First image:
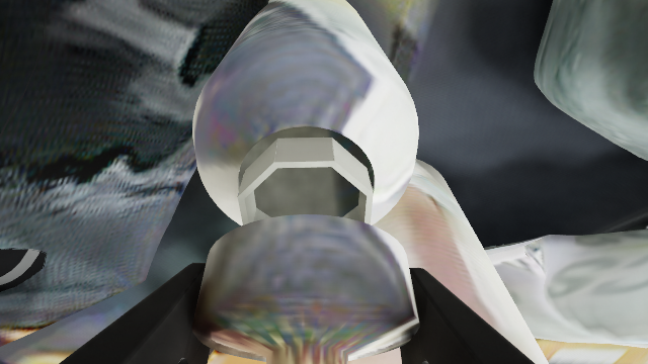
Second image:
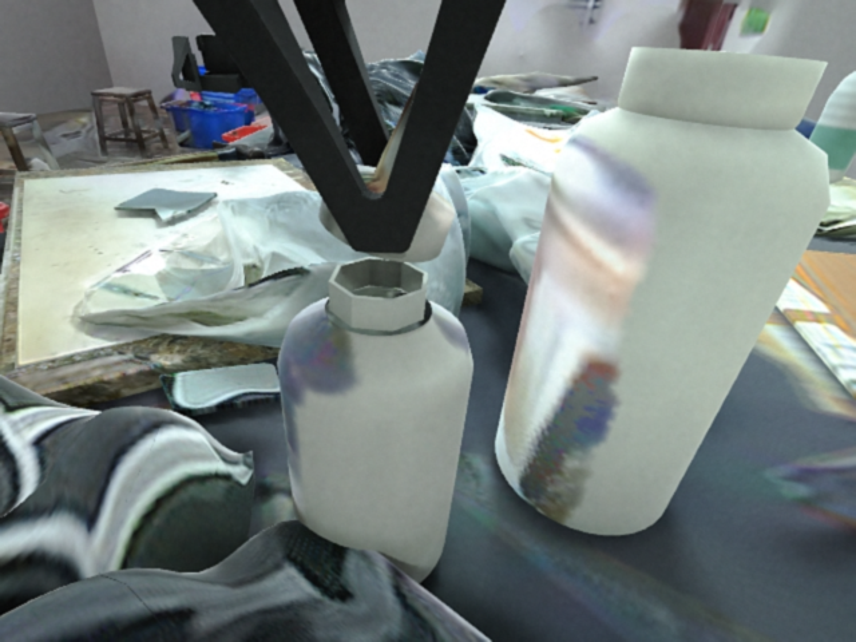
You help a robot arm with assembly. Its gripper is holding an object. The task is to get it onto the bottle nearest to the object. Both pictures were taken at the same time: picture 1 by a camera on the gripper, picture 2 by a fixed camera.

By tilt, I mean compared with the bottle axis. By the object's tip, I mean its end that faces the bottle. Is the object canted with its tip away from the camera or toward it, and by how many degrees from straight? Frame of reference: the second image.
Tip away from the camera, 2.5°

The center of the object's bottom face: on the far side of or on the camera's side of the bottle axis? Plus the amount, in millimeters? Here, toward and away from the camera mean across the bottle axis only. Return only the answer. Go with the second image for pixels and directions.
1 mm to the far side

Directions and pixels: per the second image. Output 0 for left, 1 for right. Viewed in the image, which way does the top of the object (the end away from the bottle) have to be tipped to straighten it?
0

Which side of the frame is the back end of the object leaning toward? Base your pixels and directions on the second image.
Right
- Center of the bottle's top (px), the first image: (306, 216)
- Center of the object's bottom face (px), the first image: (308, 266)
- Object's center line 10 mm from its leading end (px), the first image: (307, 319)
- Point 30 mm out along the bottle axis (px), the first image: (304, 345)
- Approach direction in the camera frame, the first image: [-0.03, -0.58, 0.82]
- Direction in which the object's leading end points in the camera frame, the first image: [-0.02, -0.76, 0.65]
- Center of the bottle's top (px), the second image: (380, 276)
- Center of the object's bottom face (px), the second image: (381, 232)
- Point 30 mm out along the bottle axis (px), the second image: (382, 179)
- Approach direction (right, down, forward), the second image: [-0.07, 0.85, 0.52]
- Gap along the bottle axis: 14 mm
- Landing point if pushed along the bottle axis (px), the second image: (380, 276)
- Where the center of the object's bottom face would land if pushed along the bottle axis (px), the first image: (308, 216)
